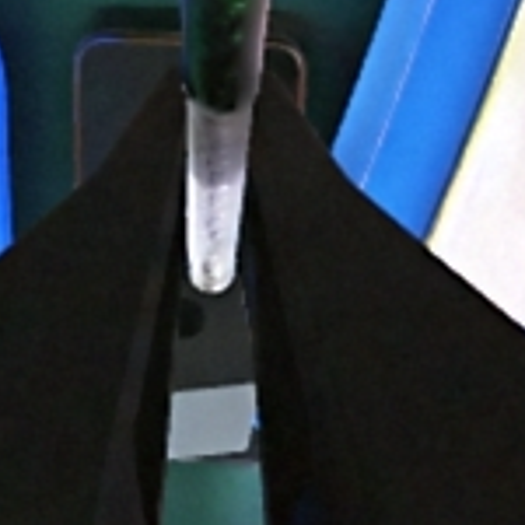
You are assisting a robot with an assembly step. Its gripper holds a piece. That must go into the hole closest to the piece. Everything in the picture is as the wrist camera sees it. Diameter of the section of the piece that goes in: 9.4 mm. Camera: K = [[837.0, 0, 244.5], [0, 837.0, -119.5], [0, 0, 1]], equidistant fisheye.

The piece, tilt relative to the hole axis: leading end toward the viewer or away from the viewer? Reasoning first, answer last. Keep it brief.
Leading end at (211, 273)
50 mm back along its center line: (216, 181)
If it were straight, that would be at (219, 129)
The difference has a component of 49.3 px toward the viewer
At about 4.96 px/mm, that's 49.3 / 4.96 = 9.9 mm
Its tail end leans asin(9.9 / 50) = 11° that way, so its leading end points away from the viewer
Answer: Away

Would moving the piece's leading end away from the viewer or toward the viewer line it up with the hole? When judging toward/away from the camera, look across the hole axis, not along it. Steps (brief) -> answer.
Leading end at (211, 273), hole at (183, 318)
Gap along the axis ≈ 31.2 mm
Pushed straight in, it lands at (207, 333)
Its miss has a component of 14.0 px toward the viewer
Scale that way ≈ 3.64 px/mm
Offset = 14.0 / 3.64 = 3.8 mm
Answer: Away

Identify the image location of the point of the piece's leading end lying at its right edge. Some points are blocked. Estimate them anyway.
(232, 274)

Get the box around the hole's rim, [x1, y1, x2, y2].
[160, 298, 206, 338]

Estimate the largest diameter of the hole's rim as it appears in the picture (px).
47

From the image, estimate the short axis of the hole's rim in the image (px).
40

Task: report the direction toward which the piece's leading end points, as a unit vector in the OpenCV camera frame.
[-0.05, 0.69, 0.72]

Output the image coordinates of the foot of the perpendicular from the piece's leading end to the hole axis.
(183, 256)

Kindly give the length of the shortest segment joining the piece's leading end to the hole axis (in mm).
7.0
